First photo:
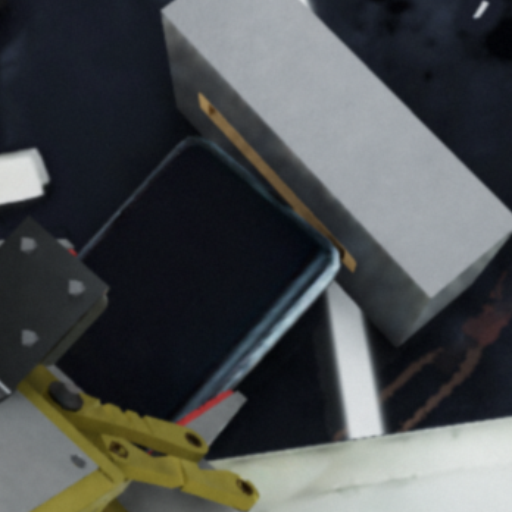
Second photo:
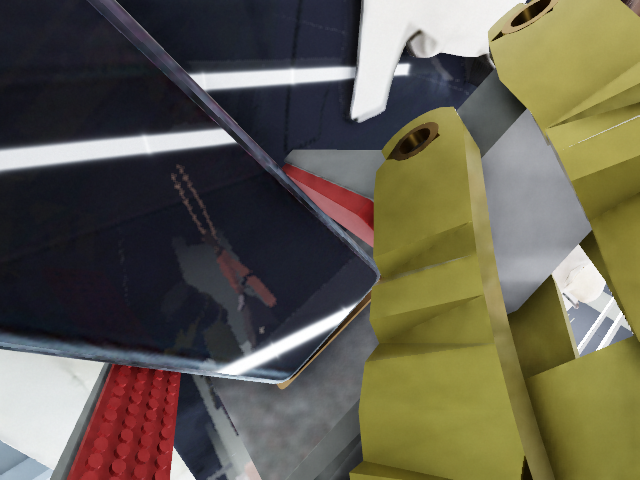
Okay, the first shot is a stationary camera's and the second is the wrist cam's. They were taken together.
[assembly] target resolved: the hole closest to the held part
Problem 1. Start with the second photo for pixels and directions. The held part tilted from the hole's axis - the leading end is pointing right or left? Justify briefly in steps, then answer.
Leading end at (329, 322)
50 mm back along its center line: (271, 296)
If it were straight, that would be at (290, 290)
The difference has a component of 19.0 px left
At about 2.35 px/mm, that's 19.0 / 2.35 = 8.1 mm
Its back end leans asin(8.1 / 50) = 9° that way, so its leading end points right
Answer: Right
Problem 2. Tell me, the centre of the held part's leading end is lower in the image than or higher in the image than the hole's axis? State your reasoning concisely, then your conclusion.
Leading end at (329, 322), hole at (335, 319)
Gap along the axis ≈ 4.6 mm
Pushed straight in, it lands at (332, 324)
Its miss has a component of 5.5 px down in the image
Scale that way ≈ 1.88 px/mm
Offset = 5.5 / 1.88 = 2.9 mm
Answer: Lower
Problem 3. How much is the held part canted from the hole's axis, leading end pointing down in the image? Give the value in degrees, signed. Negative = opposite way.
-1
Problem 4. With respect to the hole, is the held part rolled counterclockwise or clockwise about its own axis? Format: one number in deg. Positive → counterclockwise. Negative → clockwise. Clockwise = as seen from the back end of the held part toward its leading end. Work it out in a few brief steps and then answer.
Across its leading end, its midline runs from (285, 371) to (374, 273)
Matched to the hole, that would run from (286, 372) to (373, 272)
So it's rolled about 1° clockwise
Answer: -1
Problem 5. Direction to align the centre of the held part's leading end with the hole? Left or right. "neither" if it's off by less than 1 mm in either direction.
Right
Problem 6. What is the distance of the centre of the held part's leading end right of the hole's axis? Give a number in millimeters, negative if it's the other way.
-1.7
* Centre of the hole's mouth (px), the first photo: (274, 180)
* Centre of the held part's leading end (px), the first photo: (271, 193)
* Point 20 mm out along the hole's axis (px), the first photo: (233, 213)
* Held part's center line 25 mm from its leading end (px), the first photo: (226, 242)
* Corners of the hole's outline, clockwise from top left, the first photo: (208, 102), (345, 251), (342, 261), (209, 116)
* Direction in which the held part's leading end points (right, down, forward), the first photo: [0.67, -0.74, 0.11]
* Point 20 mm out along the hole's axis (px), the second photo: (323, 308)
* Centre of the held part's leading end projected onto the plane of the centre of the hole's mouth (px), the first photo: (280, 185)
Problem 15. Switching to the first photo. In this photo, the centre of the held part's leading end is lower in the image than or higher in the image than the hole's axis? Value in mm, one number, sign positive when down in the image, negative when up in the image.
2.8
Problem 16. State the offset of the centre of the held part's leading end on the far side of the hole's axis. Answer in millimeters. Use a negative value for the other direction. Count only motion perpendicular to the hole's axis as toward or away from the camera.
-2.0
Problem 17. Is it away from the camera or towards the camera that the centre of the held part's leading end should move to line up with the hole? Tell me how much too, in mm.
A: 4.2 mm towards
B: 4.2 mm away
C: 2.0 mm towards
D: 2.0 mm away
D
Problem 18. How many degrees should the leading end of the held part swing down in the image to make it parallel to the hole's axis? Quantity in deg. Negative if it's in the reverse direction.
9
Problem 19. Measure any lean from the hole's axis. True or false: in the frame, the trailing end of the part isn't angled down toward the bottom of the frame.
False
